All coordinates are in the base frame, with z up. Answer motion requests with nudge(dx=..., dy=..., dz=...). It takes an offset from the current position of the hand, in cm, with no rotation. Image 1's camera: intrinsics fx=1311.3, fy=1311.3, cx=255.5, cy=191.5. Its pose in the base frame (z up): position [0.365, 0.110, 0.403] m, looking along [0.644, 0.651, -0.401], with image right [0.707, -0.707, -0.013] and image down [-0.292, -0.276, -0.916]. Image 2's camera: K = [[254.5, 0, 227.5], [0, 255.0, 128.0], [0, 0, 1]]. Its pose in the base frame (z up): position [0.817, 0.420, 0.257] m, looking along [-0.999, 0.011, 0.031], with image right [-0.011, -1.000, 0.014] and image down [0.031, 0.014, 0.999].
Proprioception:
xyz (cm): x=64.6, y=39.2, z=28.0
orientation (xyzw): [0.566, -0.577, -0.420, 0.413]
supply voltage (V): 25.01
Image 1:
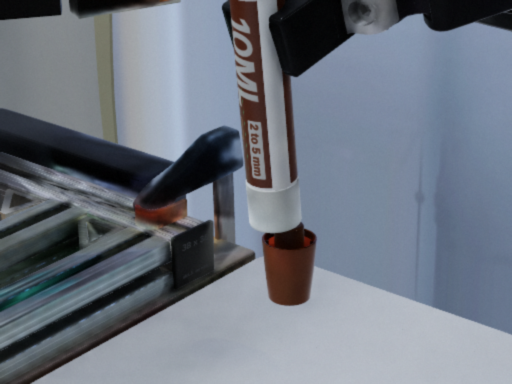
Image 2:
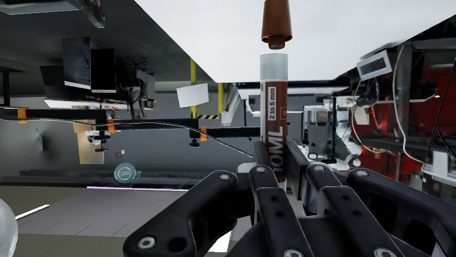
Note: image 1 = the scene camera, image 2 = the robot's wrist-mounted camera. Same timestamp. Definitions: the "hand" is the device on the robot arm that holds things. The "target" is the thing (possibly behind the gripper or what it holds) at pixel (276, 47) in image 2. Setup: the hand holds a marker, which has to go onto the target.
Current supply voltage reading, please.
25.01 V
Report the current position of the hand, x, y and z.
x=64.6, y=39.2, z=28.0
